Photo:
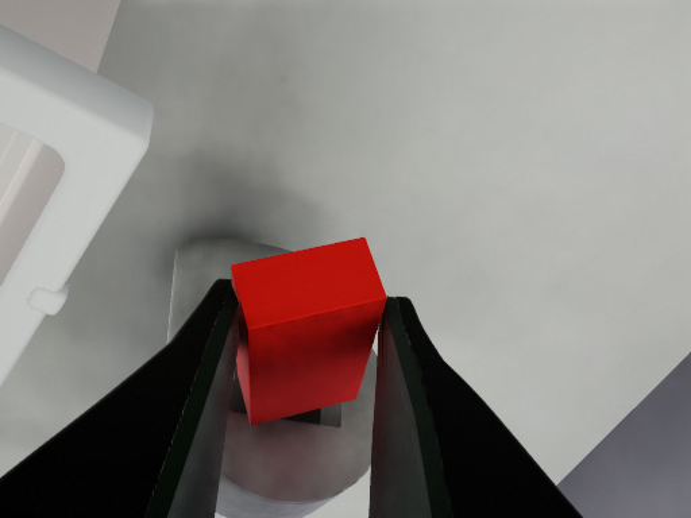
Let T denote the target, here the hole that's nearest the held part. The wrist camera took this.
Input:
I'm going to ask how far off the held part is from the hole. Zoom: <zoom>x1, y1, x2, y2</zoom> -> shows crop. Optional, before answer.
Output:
<zoom>170, 190, 490, 510</zoom>
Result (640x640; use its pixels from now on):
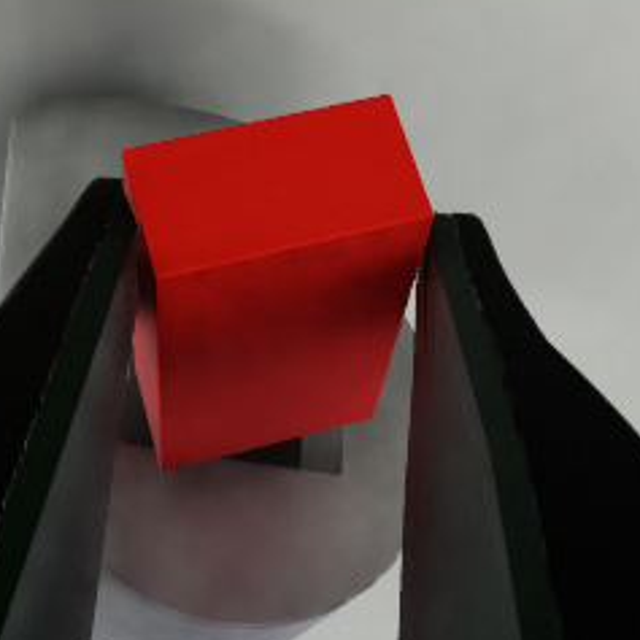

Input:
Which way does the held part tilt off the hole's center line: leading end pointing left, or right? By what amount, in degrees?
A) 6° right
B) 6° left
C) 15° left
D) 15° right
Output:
D

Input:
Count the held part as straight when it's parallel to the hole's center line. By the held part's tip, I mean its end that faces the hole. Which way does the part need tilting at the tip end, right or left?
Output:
Left

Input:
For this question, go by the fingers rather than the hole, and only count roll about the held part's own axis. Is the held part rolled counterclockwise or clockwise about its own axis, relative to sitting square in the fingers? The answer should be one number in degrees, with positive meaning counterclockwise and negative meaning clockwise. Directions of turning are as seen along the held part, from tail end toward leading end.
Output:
20

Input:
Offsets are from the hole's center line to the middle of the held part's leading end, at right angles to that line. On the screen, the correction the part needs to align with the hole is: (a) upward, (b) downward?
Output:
(a) upward

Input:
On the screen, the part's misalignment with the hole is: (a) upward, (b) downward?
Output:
(b) downward

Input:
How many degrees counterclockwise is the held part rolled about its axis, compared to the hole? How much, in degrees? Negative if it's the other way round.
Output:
18

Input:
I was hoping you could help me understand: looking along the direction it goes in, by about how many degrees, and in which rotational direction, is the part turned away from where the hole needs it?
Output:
18° counterclockwise

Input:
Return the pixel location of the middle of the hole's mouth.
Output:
(237, 400)

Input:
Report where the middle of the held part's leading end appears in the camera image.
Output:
(254, 392)

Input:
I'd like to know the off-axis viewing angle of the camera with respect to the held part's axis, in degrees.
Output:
21°

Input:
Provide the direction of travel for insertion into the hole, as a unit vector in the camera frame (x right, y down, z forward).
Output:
[-0.35, 0.48, 0.80]

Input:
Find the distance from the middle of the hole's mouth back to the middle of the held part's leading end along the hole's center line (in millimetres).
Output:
4.5 mm

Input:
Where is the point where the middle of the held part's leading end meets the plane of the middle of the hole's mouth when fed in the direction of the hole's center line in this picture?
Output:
(242, 406)

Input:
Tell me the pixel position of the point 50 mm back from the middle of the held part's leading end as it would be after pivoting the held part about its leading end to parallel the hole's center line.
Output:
(425, 195)
